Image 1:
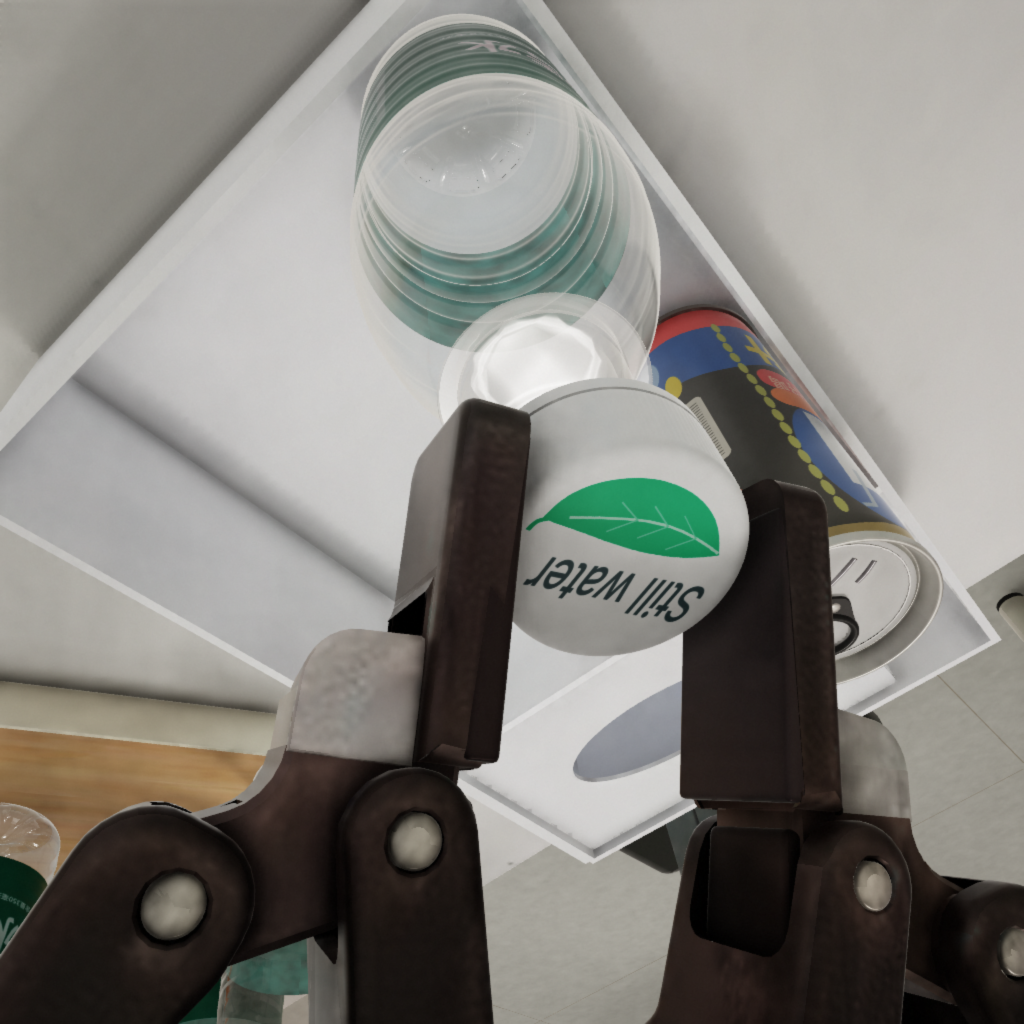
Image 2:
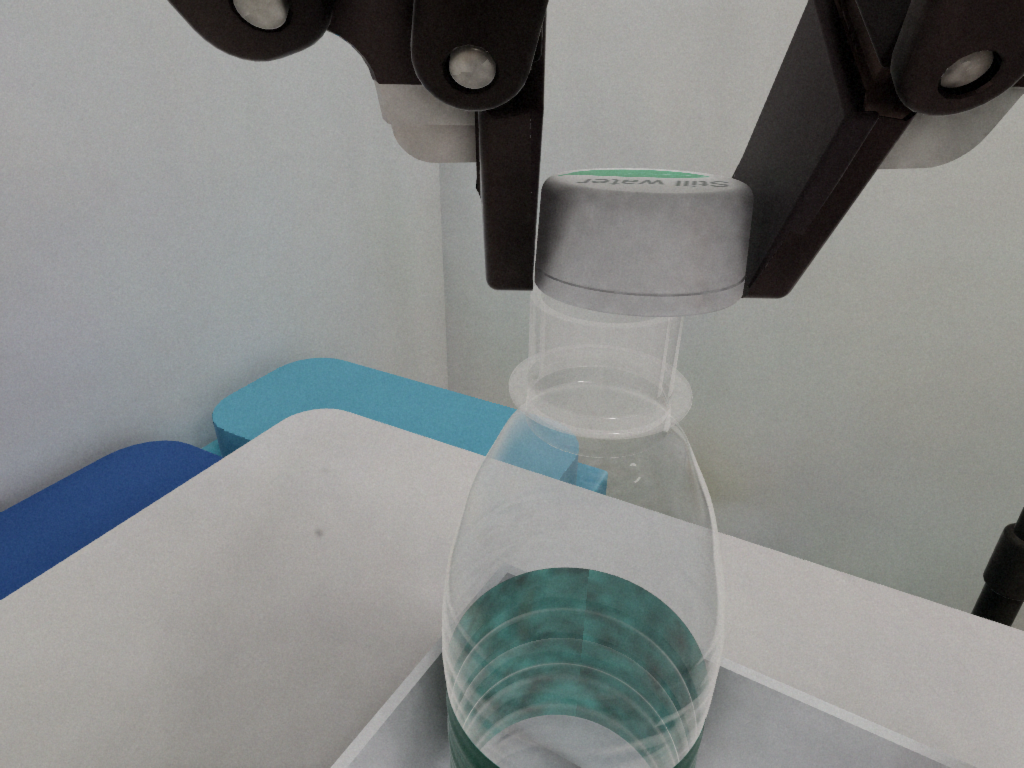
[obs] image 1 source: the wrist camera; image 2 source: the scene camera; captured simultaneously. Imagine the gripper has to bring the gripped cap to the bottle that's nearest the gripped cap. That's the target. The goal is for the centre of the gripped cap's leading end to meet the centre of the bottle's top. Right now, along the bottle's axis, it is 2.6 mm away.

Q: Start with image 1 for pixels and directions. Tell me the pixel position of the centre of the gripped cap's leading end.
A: [592, 490]

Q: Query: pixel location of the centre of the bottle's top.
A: [565, 461]

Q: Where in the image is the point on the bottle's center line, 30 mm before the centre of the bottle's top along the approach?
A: [614, 622]

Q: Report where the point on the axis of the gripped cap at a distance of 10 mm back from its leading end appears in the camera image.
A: [611, 532]

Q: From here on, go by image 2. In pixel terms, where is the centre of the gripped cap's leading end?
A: [636, 284]

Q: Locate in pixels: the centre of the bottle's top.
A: [607, 295]

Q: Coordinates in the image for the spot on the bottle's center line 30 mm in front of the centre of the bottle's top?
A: [624, 98]

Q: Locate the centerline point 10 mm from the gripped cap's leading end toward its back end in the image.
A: [642, 221]

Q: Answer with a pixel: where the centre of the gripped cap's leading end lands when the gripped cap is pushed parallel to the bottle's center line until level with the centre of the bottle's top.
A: [634, 299]

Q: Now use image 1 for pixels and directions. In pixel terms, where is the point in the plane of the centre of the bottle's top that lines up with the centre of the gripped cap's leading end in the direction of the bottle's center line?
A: [589, 478]

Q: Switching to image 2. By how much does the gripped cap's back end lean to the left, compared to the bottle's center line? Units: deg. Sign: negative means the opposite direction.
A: 1

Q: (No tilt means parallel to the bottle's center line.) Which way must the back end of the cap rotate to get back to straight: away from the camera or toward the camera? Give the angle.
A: Toward the camera, 5°

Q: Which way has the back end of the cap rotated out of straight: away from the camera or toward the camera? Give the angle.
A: Away from the camera, 5°

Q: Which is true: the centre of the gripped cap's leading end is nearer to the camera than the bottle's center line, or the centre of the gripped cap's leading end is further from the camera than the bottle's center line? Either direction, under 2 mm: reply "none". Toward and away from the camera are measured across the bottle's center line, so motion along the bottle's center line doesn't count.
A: none

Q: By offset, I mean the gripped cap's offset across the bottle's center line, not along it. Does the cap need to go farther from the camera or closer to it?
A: Farther from the camera, by 1.1 mm.

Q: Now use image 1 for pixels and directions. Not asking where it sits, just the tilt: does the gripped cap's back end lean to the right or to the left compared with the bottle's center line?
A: right

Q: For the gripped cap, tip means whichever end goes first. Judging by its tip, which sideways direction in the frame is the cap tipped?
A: Left
